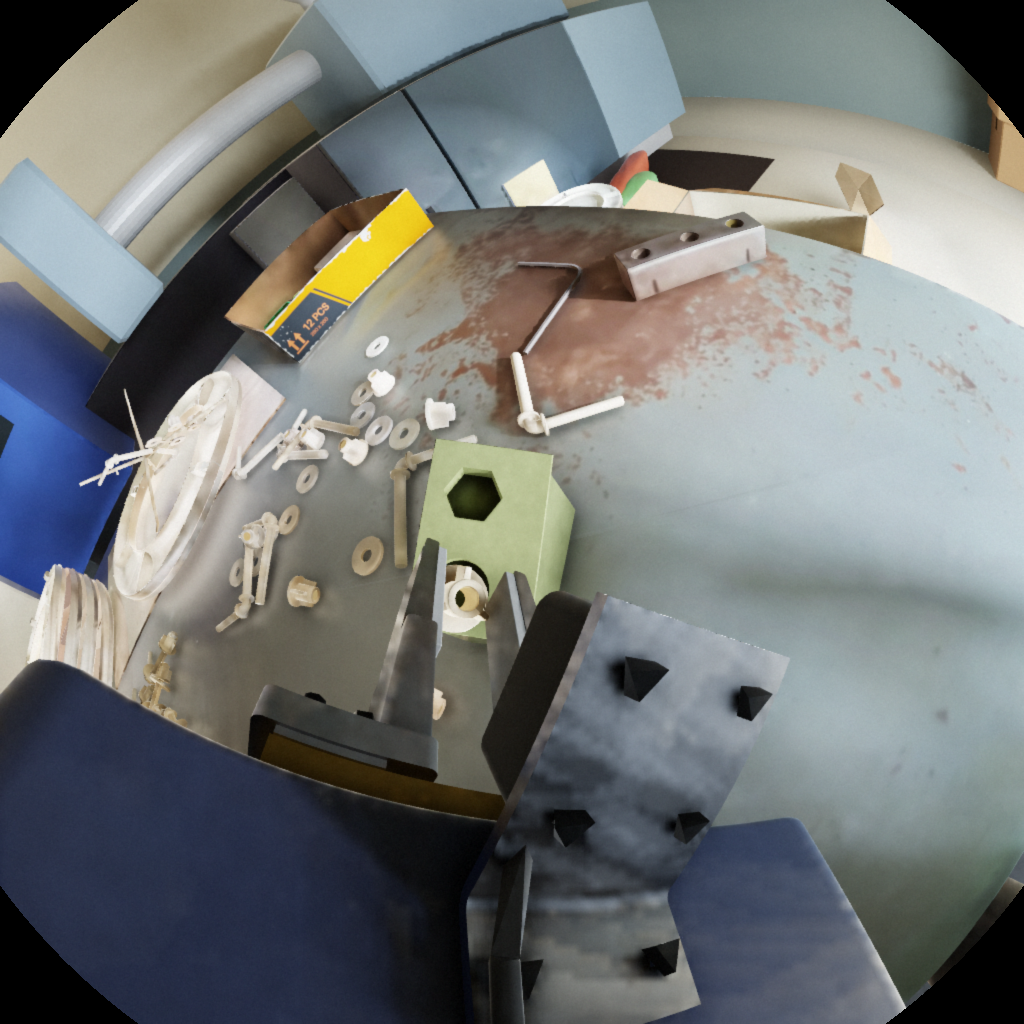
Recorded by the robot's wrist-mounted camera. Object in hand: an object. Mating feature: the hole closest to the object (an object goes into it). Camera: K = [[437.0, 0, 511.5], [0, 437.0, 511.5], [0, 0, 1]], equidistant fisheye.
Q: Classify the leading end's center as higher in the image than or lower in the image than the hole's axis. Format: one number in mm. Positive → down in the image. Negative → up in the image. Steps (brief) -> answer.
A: Leading end at (454, 598), hole at (458, 589)
Gap along the axis ≈ 21.4 mm
Pushed straight in, it lands at (459, 598)
Its miss has a component of 8.8 px down in the image
Scale that way ≈ 2.48 px/mm
Offset = 8.8 / 2.48 = 3.5 mm
=> 3.5

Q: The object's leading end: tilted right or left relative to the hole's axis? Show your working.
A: Leading end at (454, 598)
10 mm back along its center line: (460, 598)
If it were straight, that would be at (451, 599)
The difference has a component of 9.3 px right
At about 3.01 px/mm, that's 9.3 / 3.01 = 3.1 mm
Its back end leans asin(3.1 / 10) = 18° that way, so its leading end points left
=> left

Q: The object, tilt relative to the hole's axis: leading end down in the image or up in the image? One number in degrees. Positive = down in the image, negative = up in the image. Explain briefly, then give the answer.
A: Leading end at (454, 598)
10 mm back along its center line: (460, 598)
If it were straight, that would be at (451, 599)
The difference has a component of 0.6 px up in the image
At about 3.01 px/mm, that's 0.6 / 3.01 = 0.2 mm
Its back end leans asin(0.2 / 10) = 1° that way, so its leading end points down in the image
=> 1
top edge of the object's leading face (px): (454, 565)
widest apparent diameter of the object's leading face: 67 px
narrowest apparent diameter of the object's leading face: 65 px
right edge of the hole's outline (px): (489, 589)
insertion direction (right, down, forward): [-0.04, 0.18, 0.98]
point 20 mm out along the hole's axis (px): (453, 588)
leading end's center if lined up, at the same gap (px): (453, 588)
